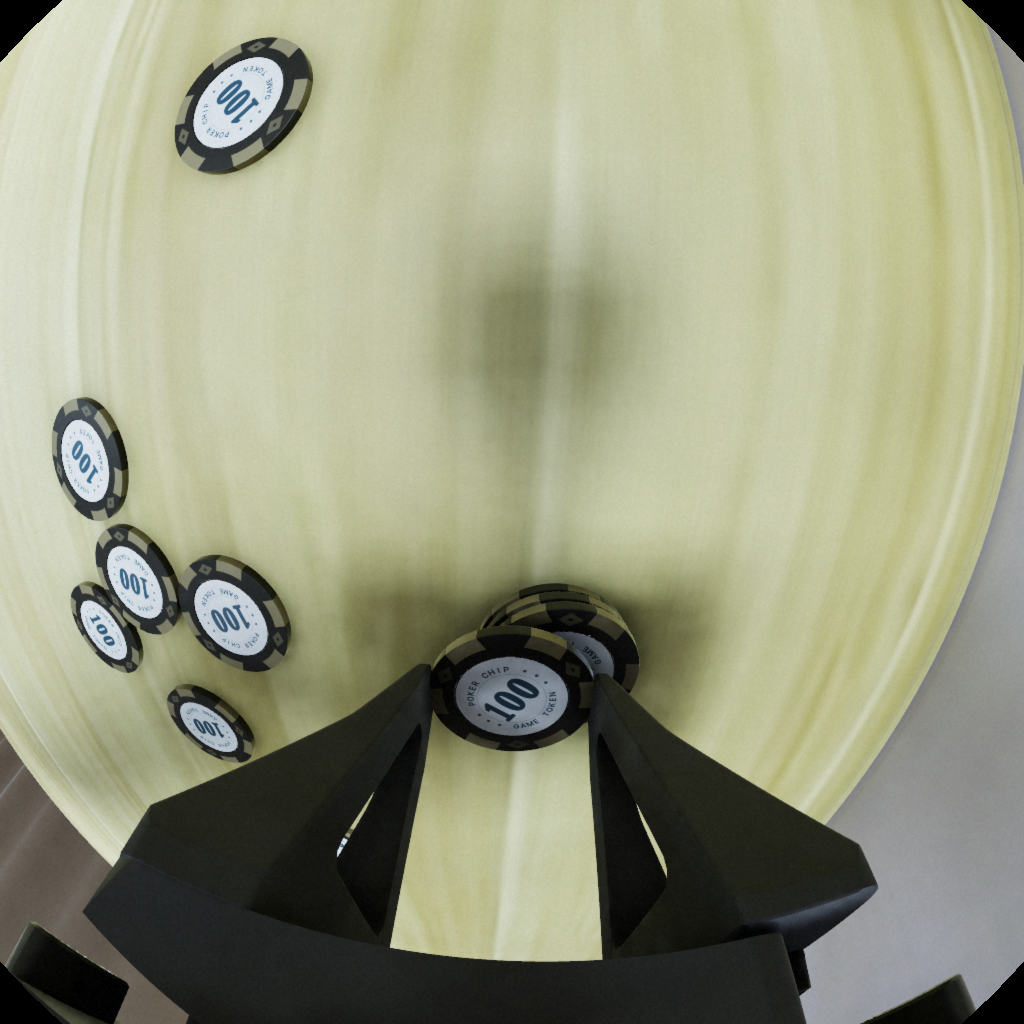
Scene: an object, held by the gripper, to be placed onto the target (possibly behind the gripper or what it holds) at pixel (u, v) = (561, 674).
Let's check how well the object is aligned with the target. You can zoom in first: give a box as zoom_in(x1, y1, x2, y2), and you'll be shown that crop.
zoom_in(220, 490, 680, 950)
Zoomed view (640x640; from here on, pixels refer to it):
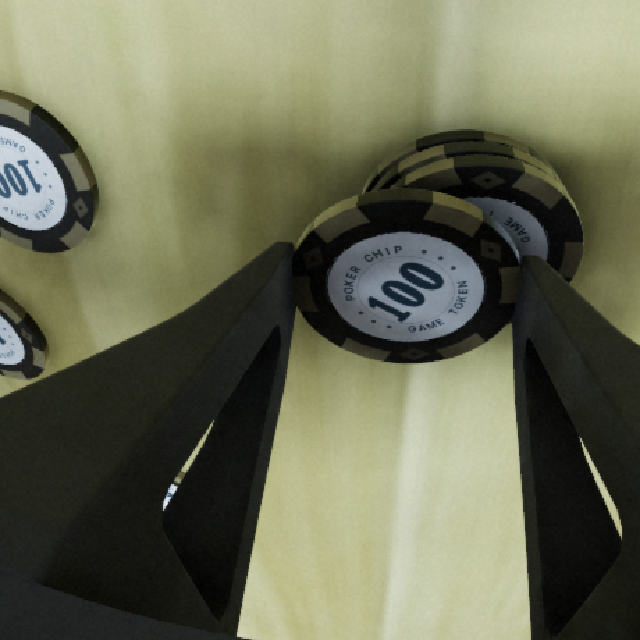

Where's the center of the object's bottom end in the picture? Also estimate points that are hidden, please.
(406, 279)

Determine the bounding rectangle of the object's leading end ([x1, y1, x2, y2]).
[292, 187, 521, 351]

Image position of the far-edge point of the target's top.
(472, 331)

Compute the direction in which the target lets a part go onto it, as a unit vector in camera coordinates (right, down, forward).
[0.03, -0.36, 0.93]

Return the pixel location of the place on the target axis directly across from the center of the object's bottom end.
(475, 274)

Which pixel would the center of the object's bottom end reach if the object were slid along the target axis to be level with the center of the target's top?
(407, 261)

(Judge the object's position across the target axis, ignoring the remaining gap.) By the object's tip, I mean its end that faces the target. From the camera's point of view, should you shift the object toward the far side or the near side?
The near side

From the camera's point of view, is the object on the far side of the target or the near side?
The far side

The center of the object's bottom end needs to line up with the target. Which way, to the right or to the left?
Right

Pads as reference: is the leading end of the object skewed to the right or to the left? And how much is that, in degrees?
0 deg
